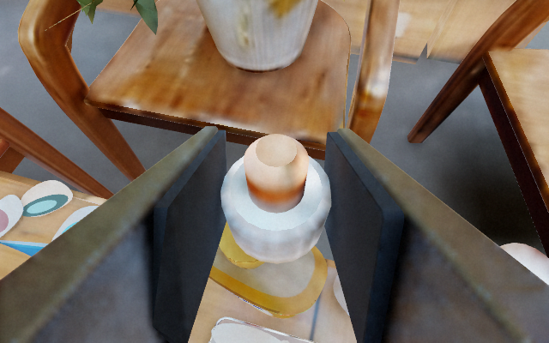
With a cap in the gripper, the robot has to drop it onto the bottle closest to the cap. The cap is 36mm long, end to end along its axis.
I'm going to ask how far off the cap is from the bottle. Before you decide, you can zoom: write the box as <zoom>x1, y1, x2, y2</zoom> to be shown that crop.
<zoom>170, 120, 370, 320</zoom>
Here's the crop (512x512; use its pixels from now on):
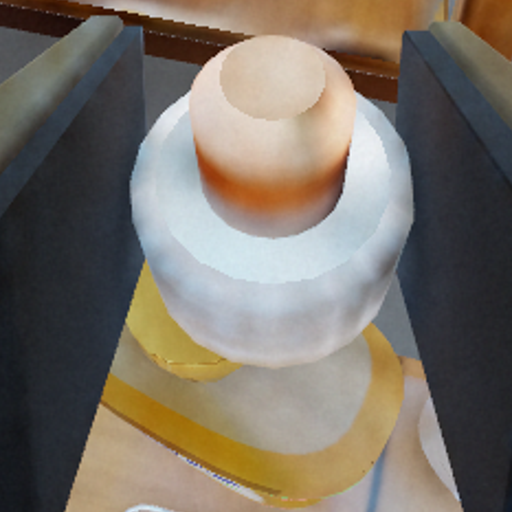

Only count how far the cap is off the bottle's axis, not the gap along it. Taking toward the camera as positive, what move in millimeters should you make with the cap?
-6.1 mm

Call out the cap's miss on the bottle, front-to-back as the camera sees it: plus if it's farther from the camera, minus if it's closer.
-6.1 mm
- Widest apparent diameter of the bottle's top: 150 px
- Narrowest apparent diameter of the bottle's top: 142 px
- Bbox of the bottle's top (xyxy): [121, 217, 269, 364]

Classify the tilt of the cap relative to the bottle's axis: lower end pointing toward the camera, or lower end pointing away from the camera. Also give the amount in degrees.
Toward, 5°

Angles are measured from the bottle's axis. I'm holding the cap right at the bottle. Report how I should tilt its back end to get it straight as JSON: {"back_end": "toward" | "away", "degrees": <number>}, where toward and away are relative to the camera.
{"back_end": "toward", "degrees": 5}

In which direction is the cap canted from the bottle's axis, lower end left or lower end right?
Left
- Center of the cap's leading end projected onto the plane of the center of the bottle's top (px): (274, 307)
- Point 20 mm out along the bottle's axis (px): (181, 249)
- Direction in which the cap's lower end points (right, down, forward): [0.01, 0.54, 0.84]
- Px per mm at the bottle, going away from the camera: 5.8
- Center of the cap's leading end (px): (272, 245)
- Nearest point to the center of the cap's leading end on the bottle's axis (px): (170, 221)
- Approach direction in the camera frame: [0.01, 0.46, 0.89]
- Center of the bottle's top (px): (195, 287)

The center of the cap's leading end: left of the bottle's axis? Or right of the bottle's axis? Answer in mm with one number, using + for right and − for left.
+12.2
